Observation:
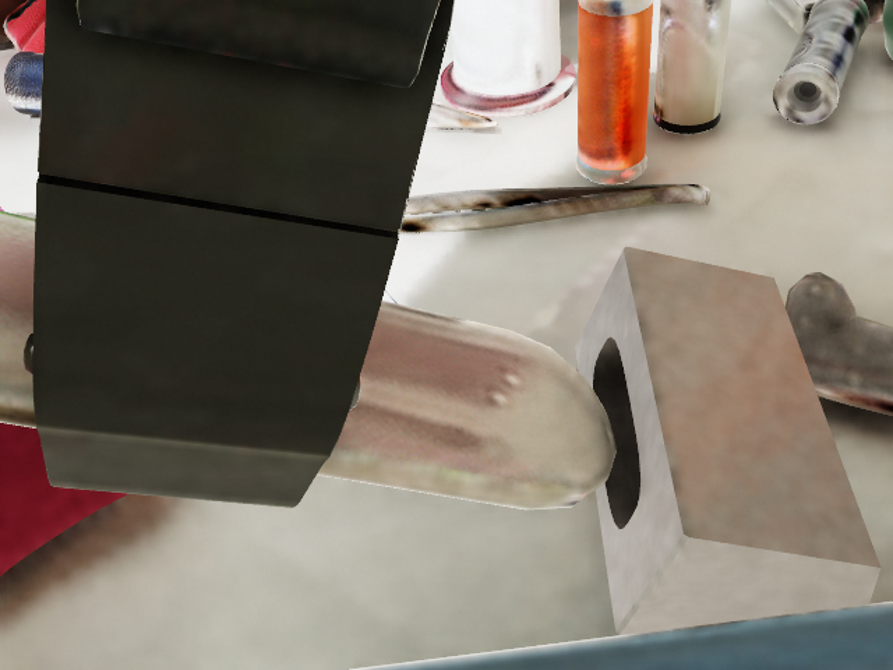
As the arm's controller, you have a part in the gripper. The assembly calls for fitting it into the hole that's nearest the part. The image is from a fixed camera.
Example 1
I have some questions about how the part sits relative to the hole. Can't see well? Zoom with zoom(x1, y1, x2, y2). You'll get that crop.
zoom(260, 250, 660, 650)
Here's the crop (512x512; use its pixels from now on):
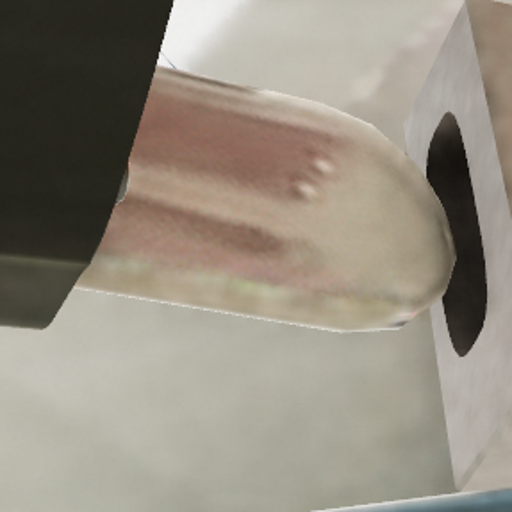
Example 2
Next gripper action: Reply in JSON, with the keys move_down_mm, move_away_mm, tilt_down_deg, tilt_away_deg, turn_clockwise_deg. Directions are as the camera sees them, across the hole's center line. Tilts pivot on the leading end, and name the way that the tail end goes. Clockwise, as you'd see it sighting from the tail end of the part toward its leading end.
{"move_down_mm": -1.1, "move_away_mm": 1.4, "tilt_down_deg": 1, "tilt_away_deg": 11, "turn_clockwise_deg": 0}
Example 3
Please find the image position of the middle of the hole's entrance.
(454, 227)
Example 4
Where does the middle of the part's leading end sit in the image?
(443, 234)
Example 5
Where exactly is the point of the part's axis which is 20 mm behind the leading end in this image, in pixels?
(303, 205)
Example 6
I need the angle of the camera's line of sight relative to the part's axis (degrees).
59
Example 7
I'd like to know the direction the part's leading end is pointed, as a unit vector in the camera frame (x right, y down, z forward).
[0.91, 0.21, 0.36]
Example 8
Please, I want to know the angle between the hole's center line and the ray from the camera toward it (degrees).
70
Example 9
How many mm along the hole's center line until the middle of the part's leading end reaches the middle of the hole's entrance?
2 mm
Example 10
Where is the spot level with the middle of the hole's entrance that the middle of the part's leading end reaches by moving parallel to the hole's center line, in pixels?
(456, 236)
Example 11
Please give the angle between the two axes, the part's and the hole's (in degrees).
11
